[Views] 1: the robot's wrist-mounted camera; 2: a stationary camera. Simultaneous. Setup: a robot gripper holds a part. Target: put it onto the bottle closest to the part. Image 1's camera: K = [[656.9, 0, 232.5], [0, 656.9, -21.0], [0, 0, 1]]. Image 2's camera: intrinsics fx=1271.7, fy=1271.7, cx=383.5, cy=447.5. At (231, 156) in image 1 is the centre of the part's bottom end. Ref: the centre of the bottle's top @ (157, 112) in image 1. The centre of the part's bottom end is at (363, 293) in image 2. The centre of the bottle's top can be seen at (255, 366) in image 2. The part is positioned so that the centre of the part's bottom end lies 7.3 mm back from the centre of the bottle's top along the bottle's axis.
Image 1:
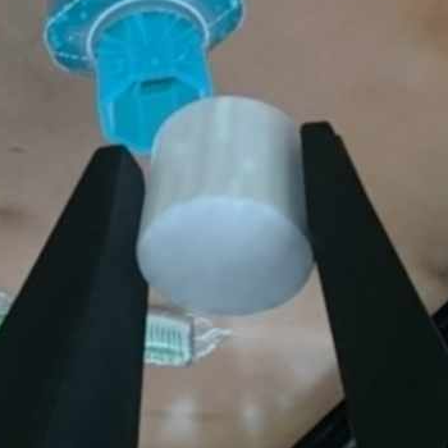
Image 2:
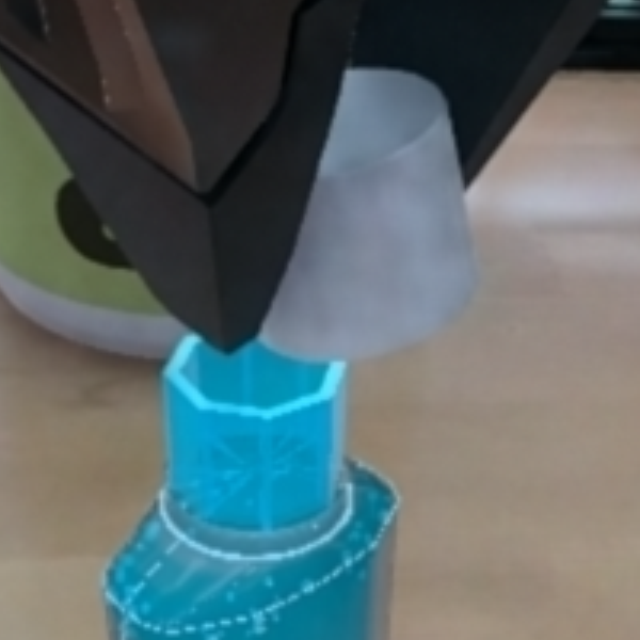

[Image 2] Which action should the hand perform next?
Tilt the part's back end 14 deg to the right and 2 deg further from the camera, pivoting on its leading end. Shift the part 10.3 mm to the left and 2.2 mm nearer to the camera. Then slide it straight on.
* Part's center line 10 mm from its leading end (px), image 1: (228, 210)
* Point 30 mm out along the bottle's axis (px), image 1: (180, 303)
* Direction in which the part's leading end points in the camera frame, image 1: [0.04, -0.49, 0.87]
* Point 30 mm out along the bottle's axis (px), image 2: (252, 67)
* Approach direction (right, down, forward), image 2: [-0.05, 0.81, 0.59]
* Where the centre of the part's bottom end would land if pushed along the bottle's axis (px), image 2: (360, 356)
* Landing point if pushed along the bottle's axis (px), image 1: (223, 120)
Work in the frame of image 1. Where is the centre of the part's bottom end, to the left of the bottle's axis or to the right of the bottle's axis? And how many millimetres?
9.6 mm right
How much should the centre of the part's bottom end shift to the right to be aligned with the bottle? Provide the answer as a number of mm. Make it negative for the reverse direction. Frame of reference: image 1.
-9.6
